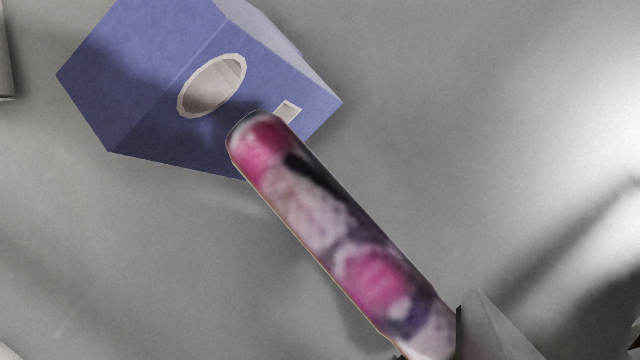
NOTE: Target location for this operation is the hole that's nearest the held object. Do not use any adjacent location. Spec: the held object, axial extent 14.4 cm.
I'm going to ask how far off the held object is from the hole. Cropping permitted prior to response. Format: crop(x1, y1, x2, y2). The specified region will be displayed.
crop(130, 10, 480, 360)
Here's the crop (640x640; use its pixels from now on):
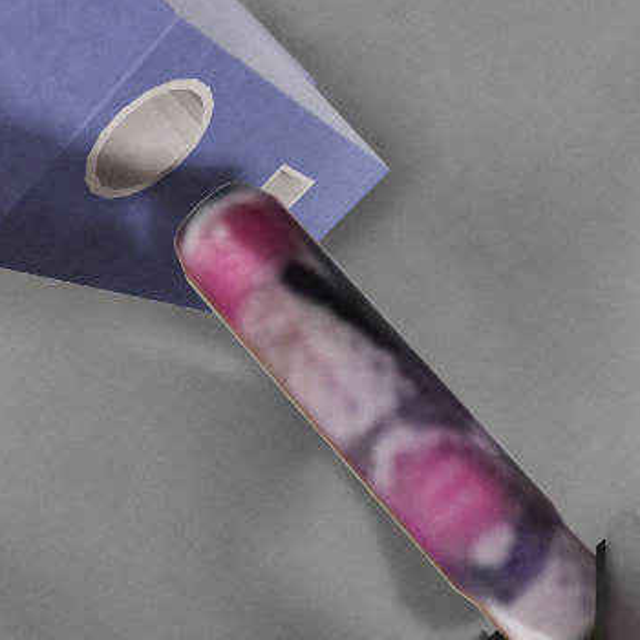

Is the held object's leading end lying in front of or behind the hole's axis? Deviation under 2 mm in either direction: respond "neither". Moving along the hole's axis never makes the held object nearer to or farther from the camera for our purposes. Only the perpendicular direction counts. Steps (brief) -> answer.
Leading end at [210, 214], hole at [150, 140]
Gap along the axis ≈ 14.8 mm
Pushed straight in, it lands at [150, 141]
Its miss has a component of 0.8 px away from the viewer
Scale that way ≈ 4.09 px/mm
Offset = 0.8 / 4.09 = 0.2 mm
Final answer: neither

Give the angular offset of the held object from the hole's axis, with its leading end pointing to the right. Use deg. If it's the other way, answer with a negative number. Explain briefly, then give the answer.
Leading end at [210, 214]
50 mm back along its center line: [460, 497]
If it were straight, that would be at [448, 503]
The difference has a component of 13.9 px to the right
At about 8.22 px/mm, that's 13.9 / 8.22 = 1.7 mm
Its tail end leans asin(1.7 / 50) = 2° that way, so its leading end points to the left
Final answer: -2

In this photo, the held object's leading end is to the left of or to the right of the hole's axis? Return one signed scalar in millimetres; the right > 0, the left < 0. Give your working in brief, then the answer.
Leading end at [210, 214], hole at [150, 140]
Gap along the axis ≈ 14.8 mm
Pushed straight in, it lands at [150, 141]
Its miss has a component of 1.0 px to the left
Scale that way ≈ 7.14 px/mm
Offset = 1.0 / 7.14 = 0.1 mm
Final answer: -0.1

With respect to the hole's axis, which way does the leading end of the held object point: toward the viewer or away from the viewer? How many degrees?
Toward, 7°

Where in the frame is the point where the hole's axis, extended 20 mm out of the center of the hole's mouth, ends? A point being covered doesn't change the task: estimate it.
[232, 239]

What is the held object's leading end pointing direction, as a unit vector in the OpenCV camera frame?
[-0.65, -0.73, 0.21]

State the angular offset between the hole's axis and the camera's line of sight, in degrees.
56°

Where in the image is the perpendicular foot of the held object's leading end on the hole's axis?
[210, 213]
